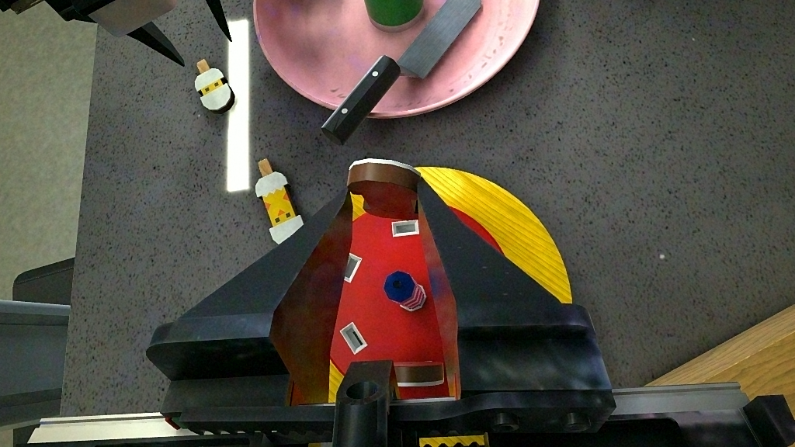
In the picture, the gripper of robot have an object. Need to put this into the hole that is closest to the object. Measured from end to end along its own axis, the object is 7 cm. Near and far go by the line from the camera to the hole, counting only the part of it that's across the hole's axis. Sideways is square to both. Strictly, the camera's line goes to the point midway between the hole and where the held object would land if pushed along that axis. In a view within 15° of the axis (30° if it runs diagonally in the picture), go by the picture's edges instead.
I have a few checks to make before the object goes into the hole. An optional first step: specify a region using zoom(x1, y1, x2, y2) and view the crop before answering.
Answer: zoom(360, 160, 460, 260)
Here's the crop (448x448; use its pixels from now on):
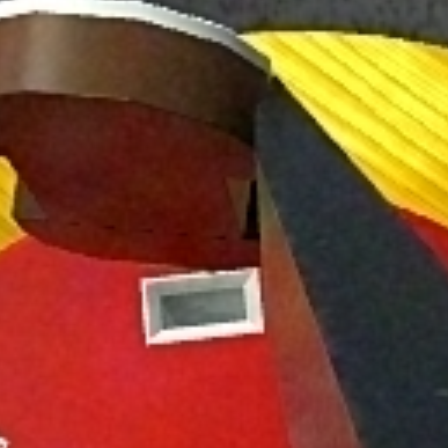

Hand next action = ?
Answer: Roll the object 12° anticlockwise, as seen from its tail end. Then push it straight in.

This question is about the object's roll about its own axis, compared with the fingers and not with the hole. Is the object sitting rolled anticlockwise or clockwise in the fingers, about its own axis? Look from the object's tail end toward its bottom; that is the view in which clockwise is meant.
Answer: Clockwise
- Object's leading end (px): (182, 264)
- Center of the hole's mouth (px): (201, 305)
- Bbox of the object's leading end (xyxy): [146, 252, 219, 275]
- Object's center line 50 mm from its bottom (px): (120, 126)
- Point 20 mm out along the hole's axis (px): (182, 261)
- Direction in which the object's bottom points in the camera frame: [0.11, 0.22, 0.97]
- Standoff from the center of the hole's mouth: 17.6 mm
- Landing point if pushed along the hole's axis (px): (200, 302)
